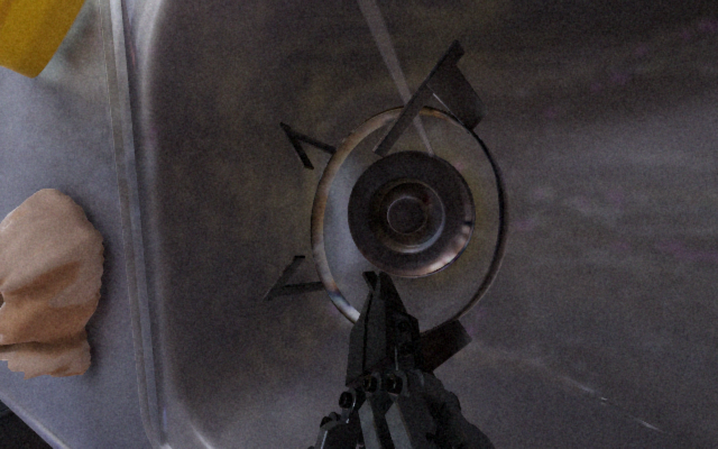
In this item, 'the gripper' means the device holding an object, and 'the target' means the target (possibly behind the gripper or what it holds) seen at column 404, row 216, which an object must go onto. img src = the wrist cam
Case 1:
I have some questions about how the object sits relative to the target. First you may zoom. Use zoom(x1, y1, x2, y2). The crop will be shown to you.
zoom(260, 120, 560, 420)
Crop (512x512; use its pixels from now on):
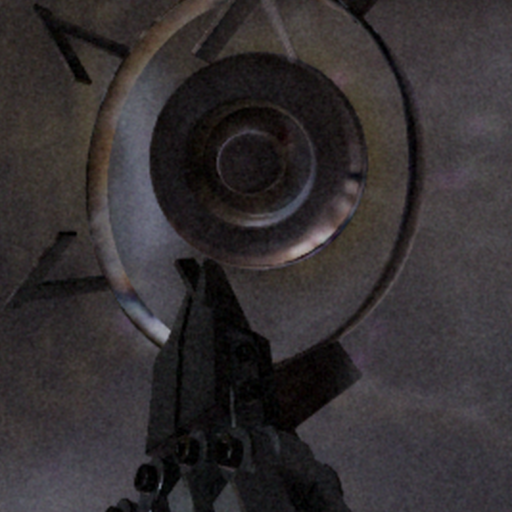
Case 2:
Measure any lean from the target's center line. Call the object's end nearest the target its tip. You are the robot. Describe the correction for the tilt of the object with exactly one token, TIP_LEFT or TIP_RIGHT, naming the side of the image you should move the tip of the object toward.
TIP_LEFT
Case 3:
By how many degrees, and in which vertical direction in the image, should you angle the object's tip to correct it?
10° up
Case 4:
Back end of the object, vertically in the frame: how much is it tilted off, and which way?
10°, up
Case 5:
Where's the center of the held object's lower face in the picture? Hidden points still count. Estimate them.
(219, 172)
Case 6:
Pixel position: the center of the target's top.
(245, 163)
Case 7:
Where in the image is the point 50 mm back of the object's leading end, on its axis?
(148, 161)
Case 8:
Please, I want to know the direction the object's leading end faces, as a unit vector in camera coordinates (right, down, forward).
[0.68, 0.09, 0.73]
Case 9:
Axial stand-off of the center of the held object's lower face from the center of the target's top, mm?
Unclear from nearly end-on: probably 47 to 75 mm. A look from the side would help.
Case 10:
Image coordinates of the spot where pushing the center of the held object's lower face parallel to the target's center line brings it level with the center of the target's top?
(246, 162)
